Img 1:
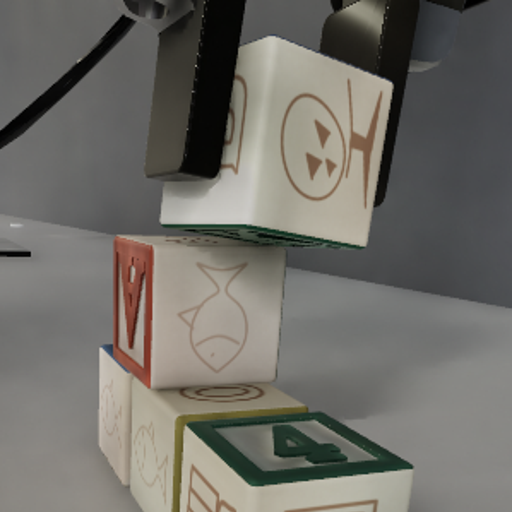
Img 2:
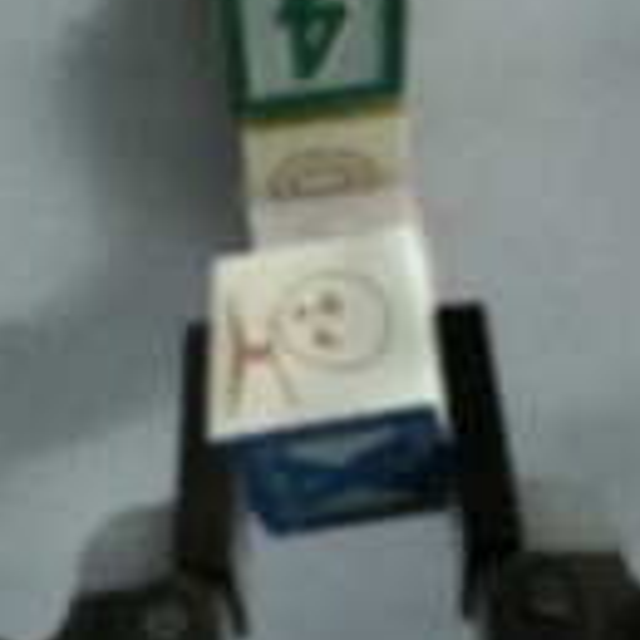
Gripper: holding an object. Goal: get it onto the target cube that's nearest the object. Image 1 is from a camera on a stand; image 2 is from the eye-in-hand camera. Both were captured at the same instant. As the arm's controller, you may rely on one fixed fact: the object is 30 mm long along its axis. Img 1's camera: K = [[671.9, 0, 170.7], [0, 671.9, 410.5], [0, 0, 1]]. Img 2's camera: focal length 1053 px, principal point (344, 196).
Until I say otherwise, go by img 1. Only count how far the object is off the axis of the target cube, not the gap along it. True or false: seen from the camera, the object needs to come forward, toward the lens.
True

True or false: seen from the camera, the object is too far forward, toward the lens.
False

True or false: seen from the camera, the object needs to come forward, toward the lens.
True

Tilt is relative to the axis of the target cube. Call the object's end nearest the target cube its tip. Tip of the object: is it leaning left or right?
Left.

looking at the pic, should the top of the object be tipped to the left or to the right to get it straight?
left

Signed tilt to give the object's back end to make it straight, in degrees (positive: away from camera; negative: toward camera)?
-7.3°

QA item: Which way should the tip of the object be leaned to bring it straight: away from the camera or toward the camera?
The tip should be leaned 7.3° away from the camera.

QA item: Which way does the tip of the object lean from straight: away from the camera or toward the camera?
The tip leans 7.3° toward the camera.

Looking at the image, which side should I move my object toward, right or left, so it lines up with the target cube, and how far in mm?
Left, 3.5 mm

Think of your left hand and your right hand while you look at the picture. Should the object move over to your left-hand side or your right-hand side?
It should move over to the left-hand side.
